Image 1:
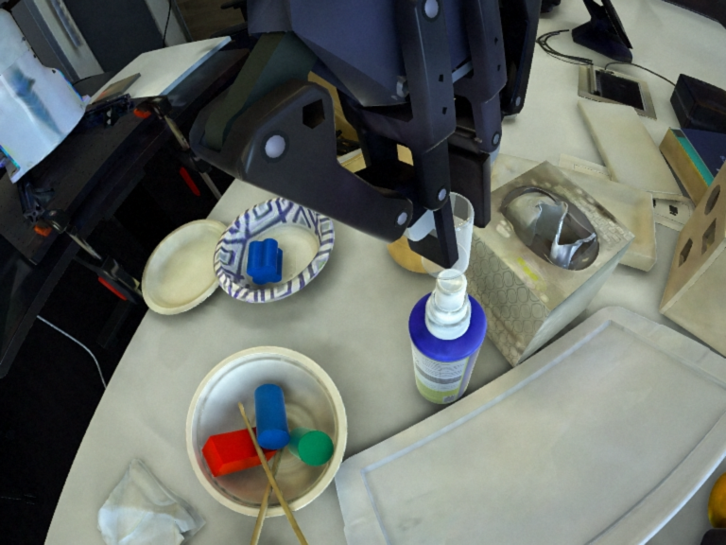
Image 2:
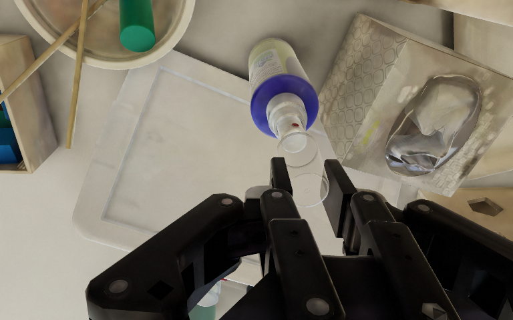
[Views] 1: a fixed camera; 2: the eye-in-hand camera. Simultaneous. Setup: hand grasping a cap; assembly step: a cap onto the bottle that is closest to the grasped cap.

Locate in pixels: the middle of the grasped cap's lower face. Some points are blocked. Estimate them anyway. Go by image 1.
[445, 259]

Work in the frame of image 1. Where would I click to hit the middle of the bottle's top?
[451, 280]

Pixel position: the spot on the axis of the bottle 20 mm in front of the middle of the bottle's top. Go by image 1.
[452, 259]

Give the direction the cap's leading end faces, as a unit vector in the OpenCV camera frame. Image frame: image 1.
[0.15, 0.50, 0.85]

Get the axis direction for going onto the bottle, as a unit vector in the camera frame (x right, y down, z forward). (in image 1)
[0.17, 0.53, 0.83]

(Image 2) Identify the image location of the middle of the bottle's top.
[294, 141]

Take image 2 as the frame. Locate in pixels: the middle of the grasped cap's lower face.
[297, 150]

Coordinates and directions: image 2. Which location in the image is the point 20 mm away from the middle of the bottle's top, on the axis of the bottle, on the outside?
[298, 158]

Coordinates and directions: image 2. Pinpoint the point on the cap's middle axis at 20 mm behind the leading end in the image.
[302, 170]

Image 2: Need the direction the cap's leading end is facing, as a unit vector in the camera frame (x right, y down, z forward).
[-0.02, -0.53, 0.85]

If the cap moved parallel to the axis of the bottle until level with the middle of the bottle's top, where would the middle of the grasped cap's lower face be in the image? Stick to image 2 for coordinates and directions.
[293, 136]

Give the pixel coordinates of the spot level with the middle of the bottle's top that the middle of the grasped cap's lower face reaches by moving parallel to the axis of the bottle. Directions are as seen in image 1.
[444, 278]
